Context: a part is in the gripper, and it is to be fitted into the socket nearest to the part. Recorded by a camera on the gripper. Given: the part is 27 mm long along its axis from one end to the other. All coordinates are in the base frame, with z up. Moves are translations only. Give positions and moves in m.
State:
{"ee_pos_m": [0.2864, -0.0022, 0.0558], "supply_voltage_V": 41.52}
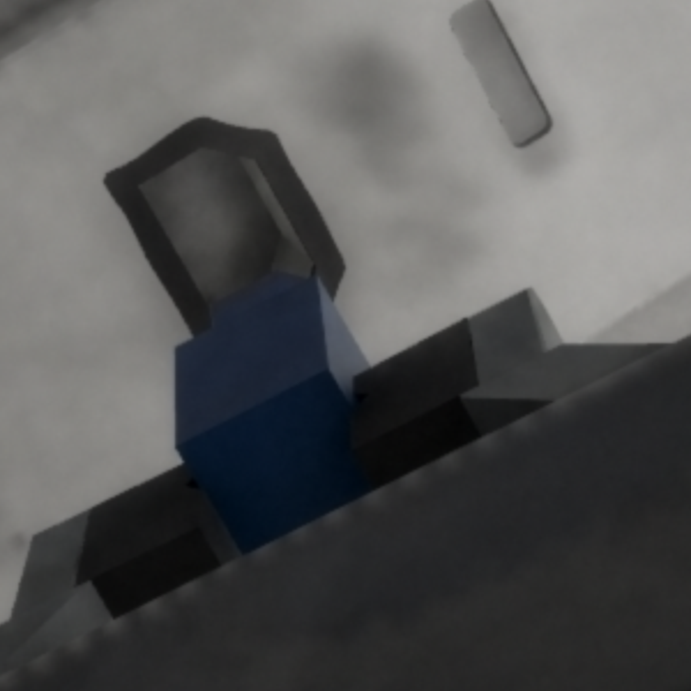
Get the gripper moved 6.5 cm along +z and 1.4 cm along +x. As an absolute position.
[0.3004, -0.0022, 0.1208]
